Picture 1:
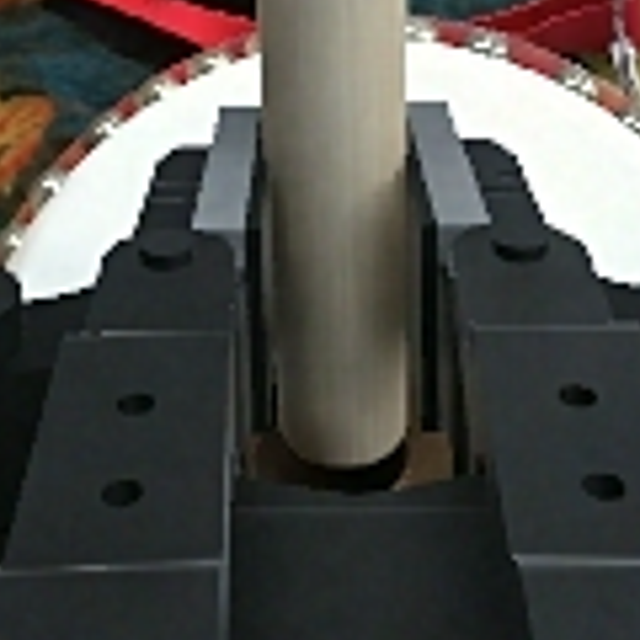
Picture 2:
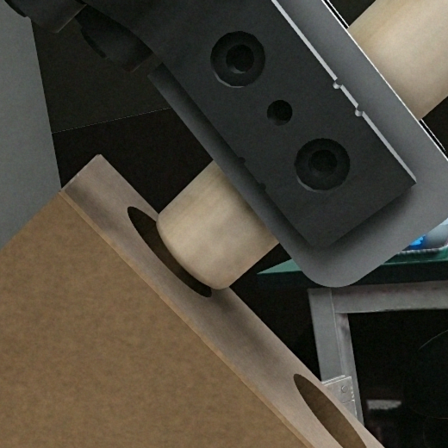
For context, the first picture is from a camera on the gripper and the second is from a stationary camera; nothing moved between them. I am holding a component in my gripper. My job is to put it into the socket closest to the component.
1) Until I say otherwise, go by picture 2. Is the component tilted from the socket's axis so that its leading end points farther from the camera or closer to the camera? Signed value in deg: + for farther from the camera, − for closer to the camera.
+6

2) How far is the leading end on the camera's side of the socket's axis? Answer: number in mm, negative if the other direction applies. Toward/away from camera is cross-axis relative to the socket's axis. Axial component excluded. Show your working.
Picture 2: leading end at (188, 255), socket at (169, 251)
Picture 1: leading end at (342, 429), socket at (329, 457)
Let g be the gap along the axis, d the offset away from picture 2's camera, and s the offset downward in picture 2
s ≈ 2.3 mm
In picture 2 it looks 1.6 mm out along the axis: 0.98 g + 0.2 d = 1.6
In picture 1 it looks 2.1 mm across the axis (right is positive): -1.0 d + 0.09 s = 2.1
Solving: g = 2.0 mm, d = -1.9 mm
Answer: +1.9

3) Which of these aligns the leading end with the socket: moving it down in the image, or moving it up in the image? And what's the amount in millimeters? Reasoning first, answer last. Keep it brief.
Leading end at (188, 255), socket at (169, 251)
Gap along the axis ≈ 2.0 mm
Pushed straight in, it lands at (178, 264)
Its miss has a component of 15.1 px down in the image
Scale that way ≈ 6.6 px/mm
Offset = 15.1 / 6.6 = 2.3 mm
Answer: 2.3 mm up
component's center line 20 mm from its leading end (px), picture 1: (338, 283)
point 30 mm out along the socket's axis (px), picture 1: (296, 233)
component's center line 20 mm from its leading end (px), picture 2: (288, 162)
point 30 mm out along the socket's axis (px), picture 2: (323, 110)
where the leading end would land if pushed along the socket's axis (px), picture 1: (344, 443)
